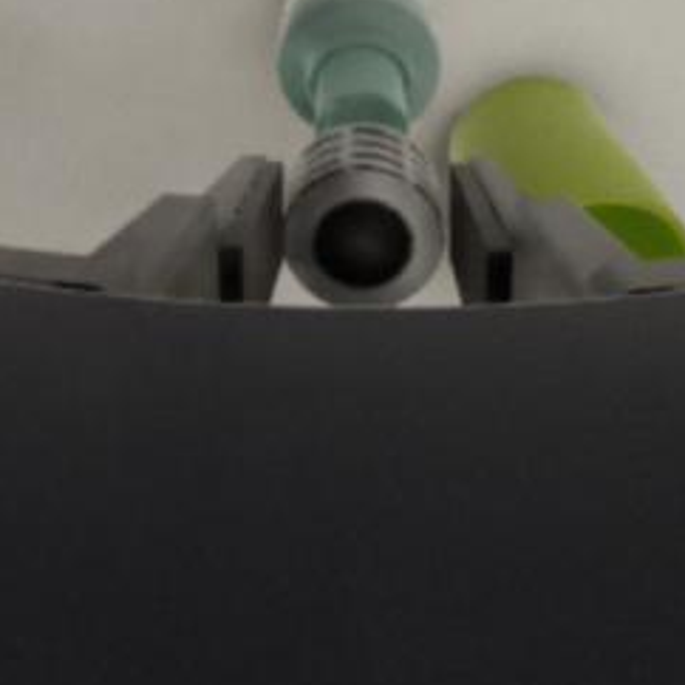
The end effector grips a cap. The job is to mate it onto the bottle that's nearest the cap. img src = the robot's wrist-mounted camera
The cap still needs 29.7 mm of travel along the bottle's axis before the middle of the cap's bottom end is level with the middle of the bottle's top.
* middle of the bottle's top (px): (361, 132)
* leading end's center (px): (363, 193)
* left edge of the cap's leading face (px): (287, 195)
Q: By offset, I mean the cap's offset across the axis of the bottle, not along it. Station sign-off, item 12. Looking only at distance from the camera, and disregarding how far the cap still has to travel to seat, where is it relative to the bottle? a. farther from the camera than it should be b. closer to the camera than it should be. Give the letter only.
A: b
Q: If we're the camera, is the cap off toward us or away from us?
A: toward us
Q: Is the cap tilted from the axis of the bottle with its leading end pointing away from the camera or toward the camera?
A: away
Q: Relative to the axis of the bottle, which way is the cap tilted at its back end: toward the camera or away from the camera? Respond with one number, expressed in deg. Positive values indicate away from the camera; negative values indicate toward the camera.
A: -14.8
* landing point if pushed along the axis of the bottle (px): (360, 113)
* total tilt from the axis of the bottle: 14.8 degrees
